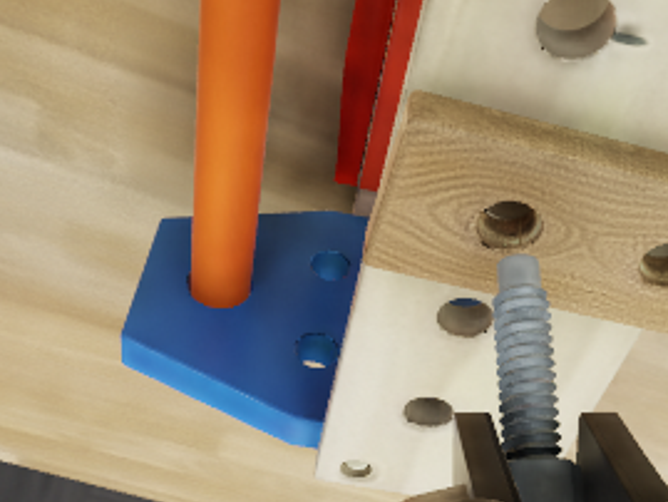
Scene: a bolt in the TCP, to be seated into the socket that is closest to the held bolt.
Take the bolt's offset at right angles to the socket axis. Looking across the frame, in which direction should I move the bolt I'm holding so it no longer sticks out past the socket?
To the left.
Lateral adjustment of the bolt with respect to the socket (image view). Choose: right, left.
Left
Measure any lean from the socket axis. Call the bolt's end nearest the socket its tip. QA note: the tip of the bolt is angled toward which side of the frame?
Left
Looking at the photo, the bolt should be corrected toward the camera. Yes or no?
Yes
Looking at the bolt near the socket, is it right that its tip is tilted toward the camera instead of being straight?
Yes
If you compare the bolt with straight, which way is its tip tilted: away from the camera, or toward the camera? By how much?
Toward the camera, 20 degrees
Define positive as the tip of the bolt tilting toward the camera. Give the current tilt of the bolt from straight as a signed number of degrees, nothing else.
20
